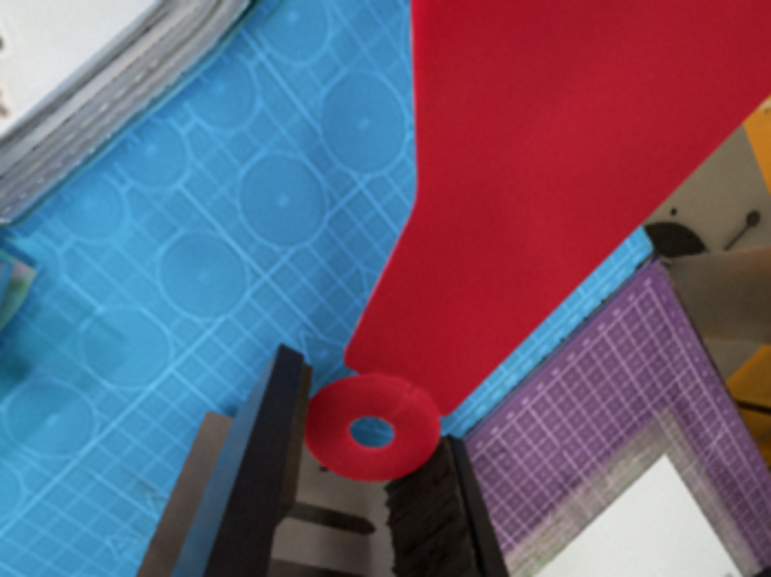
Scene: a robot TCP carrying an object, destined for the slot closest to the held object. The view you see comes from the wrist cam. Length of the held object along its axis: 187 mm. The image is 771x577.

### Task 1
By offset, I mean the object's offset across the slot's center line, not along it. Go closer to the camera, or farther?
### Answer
Farther.
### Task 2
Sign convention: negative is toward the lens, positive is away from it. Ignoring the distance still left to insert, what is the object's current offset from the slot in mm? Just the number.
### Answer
-2
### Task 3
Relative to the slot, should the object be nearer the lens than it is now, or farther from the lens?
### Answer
Farther
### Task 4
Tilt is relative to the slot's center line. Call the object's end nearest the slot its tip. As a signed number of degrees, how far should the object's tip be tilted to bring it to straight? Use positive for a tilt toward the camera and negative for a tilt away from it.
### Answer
-3°
